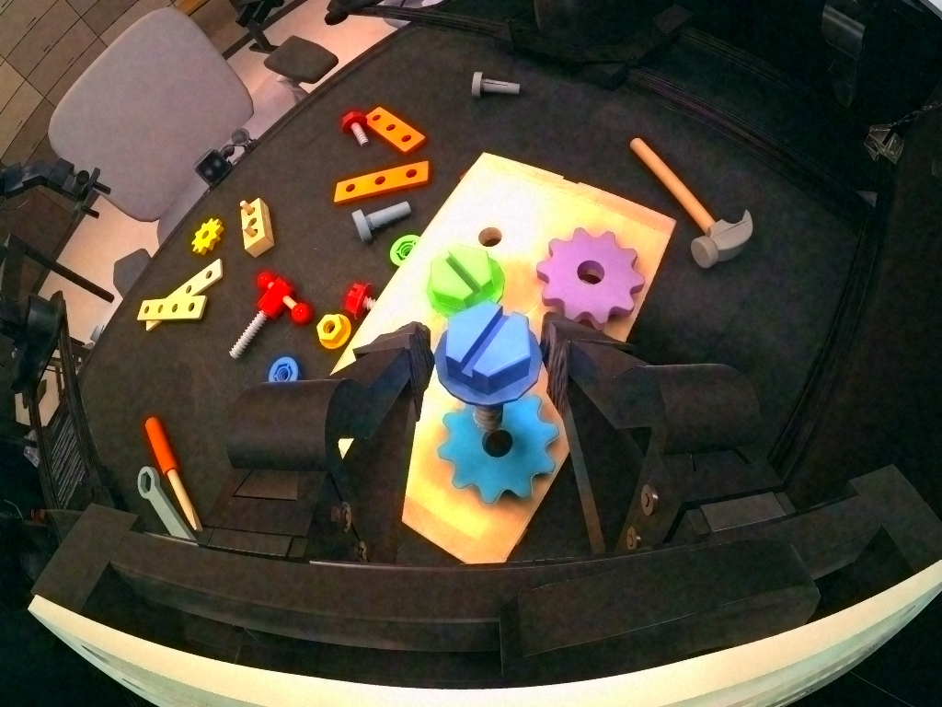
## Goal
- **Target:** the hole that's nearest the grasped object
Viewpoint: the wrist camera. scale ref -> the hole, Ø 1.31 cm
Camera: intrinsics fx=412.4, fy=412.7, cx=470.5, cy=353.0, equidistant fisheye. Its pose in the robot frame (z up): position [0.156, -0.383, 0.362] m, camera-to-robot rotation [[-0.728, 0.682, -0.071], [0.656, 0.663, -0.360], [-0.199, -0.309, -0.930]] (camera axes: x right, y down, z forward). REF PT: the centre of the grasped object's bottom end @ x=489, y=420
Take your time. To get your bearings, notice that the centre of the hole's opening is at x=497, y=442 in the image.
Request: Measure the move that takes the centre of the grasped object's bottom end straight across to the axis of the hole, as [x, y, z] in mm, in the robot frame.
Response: [3.9, 6.9, 0.0]
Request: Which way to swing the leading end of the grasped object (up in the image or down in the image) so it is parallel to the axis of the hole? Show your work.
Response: Leading end at x=489, y=420
50 mm back along its center line: x=490, y=353
If it were straight, that would be at x=462, y=394
The difference has a component of 42.2 px up in the image
At about 3.22 px/mm, that's 42.2 / 3.22 = 13.1 mm
Its rear end leans asin(13.1 / 50) = 15° that way, so its leading end points down in the image
Final answer: Up
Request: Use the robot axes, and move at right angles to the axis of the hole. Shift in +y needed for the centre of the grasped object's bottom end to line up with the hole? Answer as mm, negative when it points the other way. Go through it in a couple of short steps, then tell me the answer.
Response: Move right ≈ 1.7 mm, along [-0.74, 0.67, 0.00]
Move down in the image ≈ 7.7 mm, along [0.67, 0.74, 0.00]
y: 1.7 × 0.67 + 7.7 × 0.74 = 6.8 mm
Final answer: 6.8
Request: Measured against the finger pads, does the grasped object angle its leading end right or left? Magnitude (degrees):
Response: 0 deg
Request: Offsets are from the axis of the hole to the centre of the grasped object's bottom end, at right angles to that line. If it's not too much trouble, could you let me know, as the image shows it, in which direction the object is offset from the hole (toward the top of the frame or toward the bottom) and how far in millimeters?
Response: Toward the top of the frame, 7.7 mm
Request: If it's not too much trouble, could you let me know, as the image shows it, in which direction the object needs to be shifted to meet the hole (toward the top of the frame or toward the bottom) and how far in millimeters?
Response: Toward the bottom of the frame, 7.7 mm
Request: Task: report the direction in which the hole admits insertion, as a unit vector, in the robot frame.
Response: [0.00, 0.00, -1.00]
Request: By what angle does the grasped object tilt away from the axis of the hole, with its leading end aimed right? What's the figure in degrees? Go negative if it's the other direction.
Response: -9
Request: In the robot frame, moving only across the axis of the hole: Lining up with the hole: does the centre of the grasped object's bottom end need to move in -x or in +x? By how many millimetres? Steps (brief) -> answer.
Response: Move right ≈ 1.7 mm, along [-0.74, 0.67, 0.00]
Move down in the image ≈ 7.7 mm, along [0.67, 0.74, 0.00]
x: 1.7 × -0.74 + 7.7 × 0.67 = 3.9 mm
Final answer: 3.9 mm +x
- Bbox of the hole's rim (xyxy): [482, 427, 512, 457]
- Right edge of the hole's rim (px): x=512, y=441
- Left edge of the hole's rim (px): x=482, y=442
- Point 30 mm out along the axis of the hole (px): x=485, y=433
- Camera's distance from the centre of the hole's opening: 18.0 cm
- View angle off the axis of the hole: 10 deg
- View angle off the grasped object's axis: 24 deg
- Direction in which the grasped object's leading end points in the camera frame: [0.03, 0.55, 0.83]
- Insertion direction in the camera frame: [0.20, 0.31, 0.93]
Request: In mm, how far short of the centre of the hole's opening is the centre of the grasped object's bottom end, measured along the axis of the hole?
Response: Hard to tell when looking along the axis: probably 5 to 24 mm. A side view would help.
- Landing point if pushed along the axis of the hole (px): x=493, y=424
